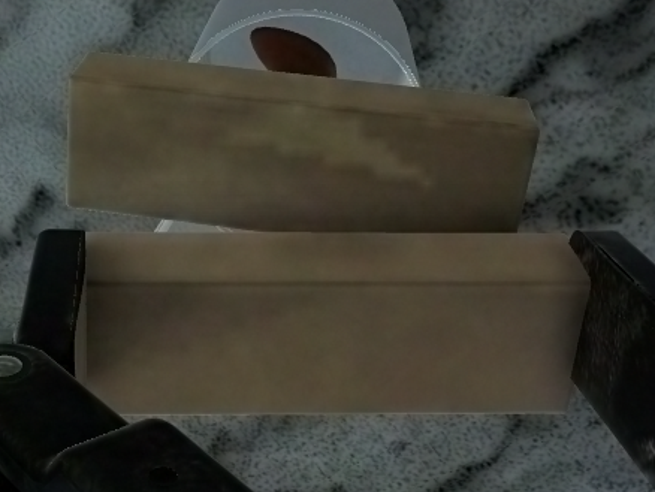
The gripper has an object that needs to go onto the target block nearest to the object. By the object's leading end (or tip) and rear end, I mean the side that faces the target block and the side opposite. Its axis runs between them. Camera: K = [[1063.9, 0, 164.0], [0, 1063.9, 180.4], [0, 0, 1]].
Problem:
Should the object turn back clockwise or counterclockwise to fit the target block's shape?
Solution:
clockwise
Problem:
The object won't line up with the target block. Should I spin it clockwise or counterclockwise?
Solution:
Spin it 2° clockwise.
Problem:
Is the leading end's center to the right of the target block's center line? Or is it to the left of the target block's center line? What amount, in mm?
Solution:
right, 6.1 mm
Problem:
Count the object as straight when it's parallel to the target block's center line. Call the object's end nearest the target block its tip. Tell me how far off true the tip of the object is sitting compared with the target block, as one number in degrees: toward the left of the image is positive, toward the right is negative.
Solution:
11°
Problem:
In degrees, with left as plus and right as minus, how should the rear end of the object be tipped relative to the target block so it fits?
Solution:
+11°
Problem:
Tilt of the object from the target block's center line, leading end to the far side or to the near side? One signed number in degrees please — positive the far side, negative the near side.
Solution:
-3
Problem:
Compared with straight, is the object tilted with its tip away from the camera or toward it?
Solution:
It's tilted with its tip toward the camera.
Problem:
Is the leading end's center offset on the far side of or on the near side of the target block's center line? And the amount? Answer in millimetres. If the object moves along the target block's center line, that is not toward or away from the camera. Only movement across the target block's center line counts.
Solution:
far side, 15.3 mm
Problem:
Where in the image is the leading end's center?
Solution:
(316,297)
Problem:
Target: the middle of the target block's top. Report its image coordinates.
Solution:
(290,171)
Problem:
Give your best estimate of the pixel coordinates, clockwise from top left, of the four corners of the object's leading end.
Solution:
(76,229), (566,231), (537,358), (78,360)
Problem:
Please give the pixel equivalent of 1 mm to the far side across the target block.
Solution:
5.6
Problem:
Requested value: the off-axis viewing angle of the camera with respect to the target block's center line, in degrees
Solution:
24°
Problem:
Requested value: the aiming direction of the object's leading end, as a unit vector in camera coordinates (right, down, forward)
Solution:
[-0.04, -0.46, 0.89]
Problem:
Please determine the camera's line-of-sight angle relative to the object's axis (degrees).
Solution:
35°
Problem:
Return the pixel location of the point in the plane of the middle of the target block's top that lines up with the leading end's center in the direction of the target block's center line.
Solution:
(319,257)
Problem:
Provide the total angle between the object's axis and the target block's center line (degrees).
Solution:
12°
